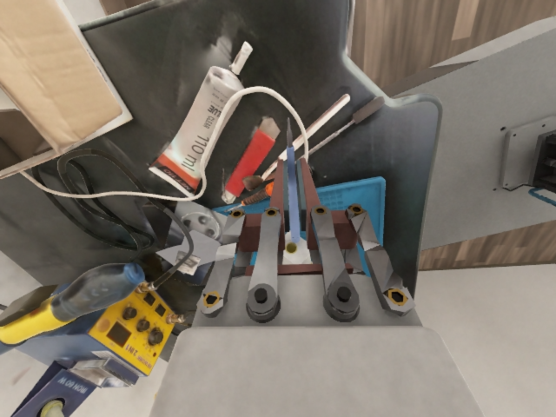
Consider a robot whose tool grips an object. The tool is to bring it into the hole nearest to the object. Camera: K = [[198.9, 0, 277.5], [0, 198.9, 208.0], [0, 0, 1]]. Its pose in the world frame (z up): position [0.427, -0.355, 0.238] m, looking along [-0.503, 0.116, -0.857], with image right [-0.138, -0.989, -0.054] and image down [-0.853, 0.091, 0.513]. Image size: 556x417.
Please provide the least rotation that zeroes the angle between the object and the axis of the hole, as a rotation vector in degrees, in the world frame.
[-1, -8, 1]
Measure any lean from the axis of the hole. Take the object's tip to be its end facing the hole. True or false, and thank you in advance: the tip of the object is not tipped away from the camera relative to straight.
True
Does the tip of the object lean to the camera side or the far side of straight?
It leans to the camera side, by 8.1°.
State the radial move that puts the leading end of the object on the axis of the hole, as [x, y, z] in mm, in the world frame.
[-3.4, 5.9, 7.7]
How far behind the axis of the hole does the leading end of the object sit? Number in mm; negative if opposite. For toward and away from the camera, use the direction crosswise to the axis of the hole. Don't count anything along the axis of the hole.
8.1
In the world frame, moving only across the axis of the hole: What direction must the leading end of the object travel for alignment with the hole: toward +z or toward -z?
+z
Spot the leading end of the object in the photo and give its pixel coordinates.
(295, 239)
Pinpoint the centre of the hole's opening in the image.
(291, 248)
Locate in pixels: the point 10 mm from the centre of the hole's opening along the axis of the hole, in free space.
(290, 244)
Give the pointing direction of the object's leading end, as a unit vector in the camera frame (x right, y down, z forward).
[0.10, 0.67, 0.74]
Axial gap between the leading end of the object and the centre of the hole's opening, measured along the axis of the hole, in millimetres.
Unclear at this size: roughly 0 to 22 mm. A closer look would help.
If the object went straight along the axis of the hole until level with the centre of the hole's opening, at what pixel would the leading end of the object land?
(295, 241)
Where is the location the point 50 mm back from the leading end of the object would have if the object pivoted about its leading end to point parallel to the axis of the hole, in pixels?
(293, 218)
